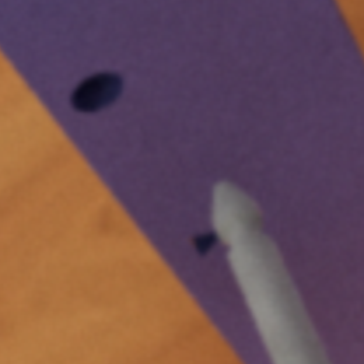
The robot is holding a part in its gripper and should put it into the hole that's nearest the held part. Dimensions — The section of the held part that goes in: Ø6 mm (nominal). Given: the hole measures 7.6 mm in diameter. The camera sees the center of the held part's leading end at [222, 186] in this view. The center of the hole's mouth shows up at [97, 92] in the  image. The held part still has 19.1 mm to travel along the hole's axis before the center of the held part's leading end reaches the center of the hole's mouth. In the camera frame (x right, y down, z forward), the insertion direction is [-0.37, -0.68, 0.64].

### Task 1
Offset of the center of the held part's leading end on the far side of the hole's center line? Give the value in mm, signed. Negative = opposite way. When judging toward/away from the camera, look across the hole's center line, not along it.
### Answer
+4.6
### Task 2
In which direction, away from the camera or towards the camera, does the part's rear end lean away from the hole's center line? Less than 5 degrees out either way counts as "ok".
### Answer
Towards
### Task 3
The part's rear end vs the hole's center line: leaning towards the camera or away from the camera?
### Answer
Towards
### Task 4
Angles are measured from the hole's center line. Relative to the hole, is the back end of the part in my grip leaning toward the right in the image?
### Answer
No
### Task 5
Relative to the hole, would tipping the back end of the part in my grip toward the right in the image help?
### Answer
Yes
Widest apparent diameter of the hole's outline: 57 px
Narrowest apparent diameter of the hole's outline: 34 px
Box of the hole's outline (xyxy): [71, 72, 123, 112]
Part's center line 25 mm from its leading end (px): [287, 331]
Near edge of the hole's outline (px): [89, 77]
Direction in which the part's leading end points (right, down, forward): [-0.27, -0.61, 0.74]
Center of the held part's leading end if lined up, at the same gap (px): [152, 200]
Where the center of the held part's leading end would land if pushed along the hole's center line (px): [164, 80]
